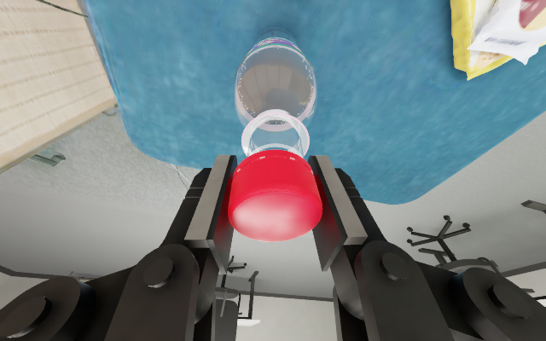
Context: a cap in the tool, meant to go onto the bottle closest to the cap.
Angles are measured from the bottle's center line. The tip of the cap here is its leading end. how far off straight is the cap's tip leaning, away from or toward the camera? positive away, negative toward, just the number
+3°
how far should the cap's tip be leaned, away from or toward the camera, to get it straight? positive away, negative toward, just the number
-3°
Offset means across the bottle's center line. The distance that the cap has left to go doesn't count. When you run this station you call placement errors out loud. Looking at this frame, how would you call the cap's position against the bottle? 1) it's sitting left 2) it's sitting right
1
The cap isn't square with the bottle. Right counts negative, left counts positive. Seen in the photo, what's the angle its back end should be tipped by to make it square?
3°
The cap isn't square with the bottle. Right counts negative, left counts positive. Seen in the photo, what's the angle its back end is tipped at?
-3°
